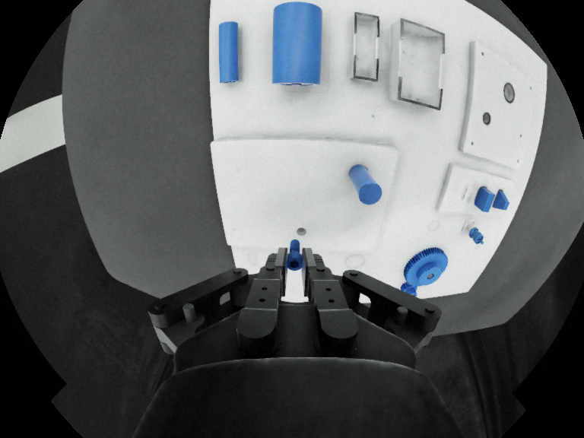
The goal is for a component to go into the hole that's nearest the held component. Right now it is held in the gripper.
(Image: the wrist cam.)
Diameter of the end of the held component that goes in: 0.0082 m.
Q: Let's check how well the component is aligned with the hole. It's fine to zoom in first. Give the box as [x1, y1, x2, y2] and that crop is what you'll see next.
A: [260, 200, 360, 300]
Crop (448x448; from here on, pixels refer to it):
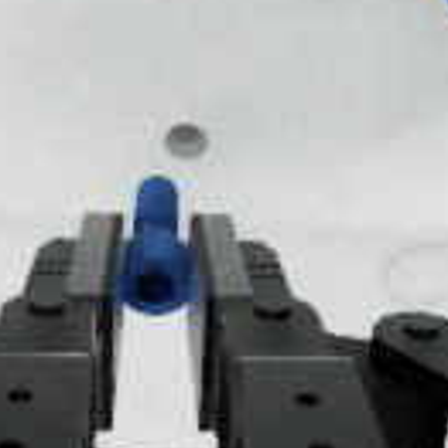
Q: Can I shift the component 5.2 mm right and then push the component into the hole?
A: Not yet. Swing the component's rear end 6° farther from the camera, pivoting on its leading end. Then make that move, and slide it straight in.
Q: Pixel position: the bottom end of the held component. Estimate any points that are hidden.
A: (157, 193)
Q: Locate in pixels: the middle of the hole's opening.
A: (186, 142)
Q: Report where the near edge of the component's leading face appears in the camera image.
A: (158, 175)
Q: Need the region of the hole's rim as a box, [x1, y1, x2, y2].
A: [164, 124, 208, 159]
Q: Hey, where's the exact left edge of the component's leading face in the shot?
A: (135, 192)
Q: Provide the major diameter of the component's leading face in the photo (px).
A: 43
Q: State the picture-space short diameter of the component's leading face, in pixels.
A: 35
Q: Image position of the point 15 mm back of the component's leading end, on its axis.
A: (155, 240)
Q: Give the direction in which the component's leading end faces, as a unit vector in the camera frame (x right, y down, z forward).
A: [0.03, -0.45, 0.89]
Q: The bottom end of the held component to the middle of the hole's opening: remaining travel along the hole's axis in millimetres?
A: 16.8 mm
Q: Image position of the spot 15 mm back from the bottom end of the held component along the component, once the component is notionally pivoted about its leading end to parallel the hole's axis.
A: (153, 246)
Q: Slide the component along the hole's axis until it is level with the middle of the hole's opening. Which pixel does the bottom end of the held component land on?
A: (161, 141)
